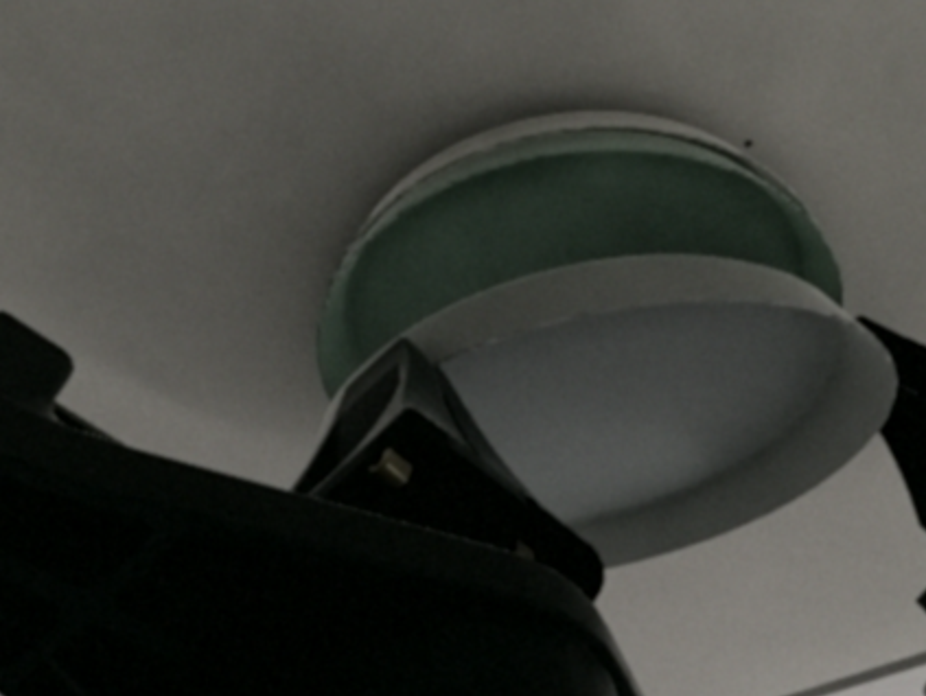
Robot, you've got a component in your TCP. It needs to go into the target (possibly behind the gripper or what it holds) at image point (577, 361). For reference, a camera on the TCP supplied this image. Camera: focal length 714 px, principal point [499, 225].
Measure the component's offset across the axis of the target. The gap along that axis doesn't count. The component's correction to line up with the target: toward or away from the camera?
Toward

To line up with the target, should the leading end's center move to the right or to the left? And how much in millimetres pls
right, 1 mm

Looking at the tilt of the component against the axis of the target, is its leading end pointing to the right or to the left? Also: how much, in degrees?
left, 4 degrees

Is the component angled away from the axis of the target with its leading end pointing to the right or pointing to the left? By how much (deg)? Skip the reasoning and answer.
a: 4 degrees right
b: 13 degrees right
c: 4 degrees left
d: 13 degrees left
c

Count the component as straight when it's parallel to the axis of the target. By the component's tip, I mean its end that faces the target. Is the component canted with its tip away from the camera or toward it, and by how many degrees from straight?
Tip toward the camera, 8°

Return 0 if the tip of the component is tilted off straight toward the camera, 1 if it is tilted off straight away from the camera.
0

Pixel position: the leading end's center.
[584, 416]

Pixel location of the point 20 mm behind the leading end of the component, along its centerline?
[599, 473]

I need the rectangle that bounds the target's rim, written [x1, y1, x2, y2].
[321, 149, 835, 495]

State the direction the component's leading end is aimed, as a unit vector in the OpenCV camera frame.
[-0.15, -0.72, 0.68]

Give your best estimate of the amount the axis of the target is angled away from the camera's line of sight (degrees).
51 degrees

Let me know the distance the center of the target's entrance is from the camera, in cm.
26.2 cm

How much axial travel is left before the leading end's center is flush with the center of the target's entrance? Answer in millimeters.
22 mm

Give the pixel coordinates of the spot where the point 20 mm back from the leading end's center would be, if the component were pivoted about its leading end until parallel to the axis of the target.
[594, 470]

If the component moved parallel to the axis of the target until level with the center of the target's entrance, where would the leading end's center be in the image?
[575, 365]
